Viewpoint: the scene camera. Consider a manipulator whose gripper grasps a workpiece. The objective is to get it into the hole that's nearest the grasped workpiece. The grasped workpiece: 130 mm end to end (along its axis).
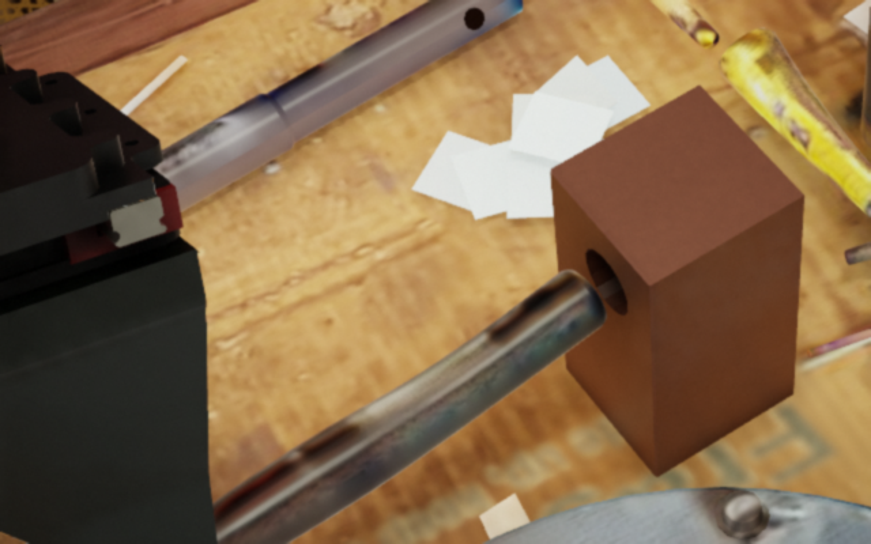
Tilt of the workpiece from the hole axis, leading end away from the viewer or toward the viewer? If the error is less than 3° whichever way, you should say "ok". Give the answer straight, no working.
ok
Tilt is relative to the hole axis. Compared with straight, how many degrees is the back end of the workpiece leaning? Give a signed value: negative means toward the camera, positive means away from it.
-2°
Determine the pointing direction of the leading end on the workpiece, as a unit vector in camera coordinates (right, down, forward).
[0.80, -0.52, 0.29]
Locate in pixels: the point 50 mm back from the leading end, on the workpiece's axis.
(393, 425)
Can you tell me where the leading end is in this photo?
(592, 292)
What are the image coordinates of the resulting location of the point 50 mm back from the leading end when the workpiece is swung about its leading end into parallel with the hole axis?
(384, 413)
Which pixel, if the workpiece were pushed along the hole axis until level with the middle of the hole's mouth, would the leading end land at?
(606, 283)
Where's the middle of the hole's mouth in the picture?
(606, 282)
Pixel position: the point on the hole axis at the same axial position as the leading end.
(591, 291)
